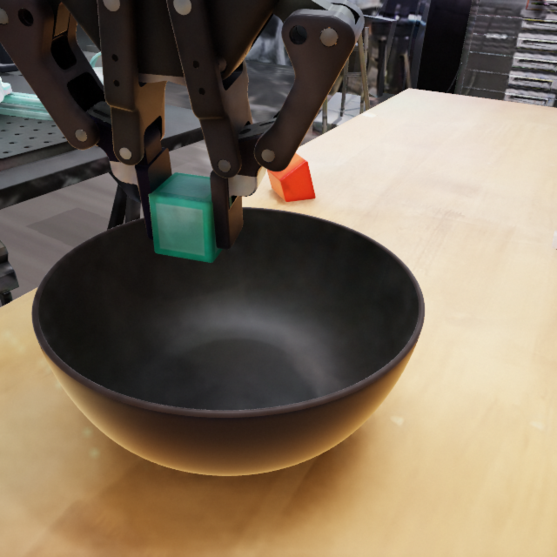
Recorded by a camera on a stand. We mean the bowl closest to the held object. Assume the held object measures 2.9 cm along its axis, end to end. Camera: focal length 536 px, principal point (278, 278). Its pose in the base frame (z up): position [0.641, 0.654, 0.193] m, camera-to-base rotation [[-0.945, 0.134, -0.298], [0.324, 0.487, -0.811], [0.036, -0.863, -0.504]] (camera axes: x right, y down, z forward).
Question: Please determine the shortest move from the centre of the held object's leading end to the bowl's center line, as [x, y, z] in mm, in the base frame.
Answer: [-13.9, 18.5, 0.0]

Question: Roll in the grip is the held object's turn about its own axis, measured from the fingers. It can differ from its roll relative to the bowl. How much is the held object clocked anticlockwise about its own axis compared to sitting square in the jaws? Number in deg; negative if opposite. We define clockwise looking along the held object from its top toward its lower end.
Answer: -1.7

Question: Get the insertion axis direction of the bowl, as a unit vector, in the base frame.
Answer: [0.00, 0.00, -1.00]

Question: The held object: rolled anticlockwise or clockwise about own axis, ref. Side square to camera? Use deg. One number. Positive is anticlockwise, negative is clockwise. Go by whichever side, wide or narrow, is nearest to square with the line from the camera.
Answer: -24.6

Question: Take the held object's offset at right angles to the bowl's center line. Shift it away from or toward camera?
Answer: Toward

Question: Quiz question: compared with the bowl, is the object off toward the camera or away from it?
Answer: Away from it

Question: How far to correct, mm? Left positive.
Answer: -17.5 mm

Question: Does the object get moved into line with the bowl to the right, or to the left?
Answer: right

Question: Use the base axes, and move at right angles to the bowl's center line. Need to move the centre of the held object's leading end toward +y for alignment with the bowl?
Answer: Yes

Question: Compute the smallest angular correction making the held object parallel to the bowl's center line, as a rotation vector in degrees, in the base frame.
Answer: [2, -1, 0]

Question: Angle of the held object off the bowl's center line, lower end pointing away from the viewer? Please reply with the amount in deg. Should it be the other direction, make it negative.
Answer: 2.2

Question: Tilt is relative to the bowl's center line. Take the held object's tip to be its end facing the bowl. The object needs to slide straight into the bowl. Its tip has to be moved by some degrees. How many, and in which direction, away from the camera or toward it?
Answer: 2.2 degrees, toward the camera.

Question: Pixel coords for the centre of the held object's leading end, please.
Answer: (194, 244)

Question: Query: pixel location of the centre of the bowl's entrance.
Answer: (234, 279)

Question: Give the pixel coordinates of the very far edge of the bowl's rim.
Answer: (227, 208)

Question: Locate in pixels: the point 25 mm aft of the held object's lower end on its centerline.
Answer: (191, 195)

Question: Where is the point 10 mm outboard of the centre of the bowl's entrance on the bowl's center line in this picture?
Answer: (233, 260)

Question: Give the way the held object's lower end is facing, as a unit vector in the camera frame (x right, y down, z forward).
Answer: [-0.03, 0.84, 0.54]

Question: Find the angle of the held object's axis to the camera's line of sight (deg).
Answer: 61.1°

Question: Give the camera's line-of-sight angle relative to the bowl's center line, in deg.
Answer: 59.6°

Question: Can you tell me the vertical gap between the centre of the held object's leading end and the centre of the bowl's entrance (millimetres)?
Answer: 10.3 mm

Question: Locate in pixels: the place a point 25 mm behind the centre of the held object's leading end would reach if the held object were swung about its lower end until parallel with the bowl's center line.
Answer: (192, 194)

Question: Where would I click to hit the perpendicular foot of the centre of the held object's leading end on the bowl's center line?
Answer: (233, 259)

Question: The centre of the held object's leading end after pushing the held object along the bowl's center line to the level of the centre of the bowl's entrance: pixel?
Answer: (195, 264)
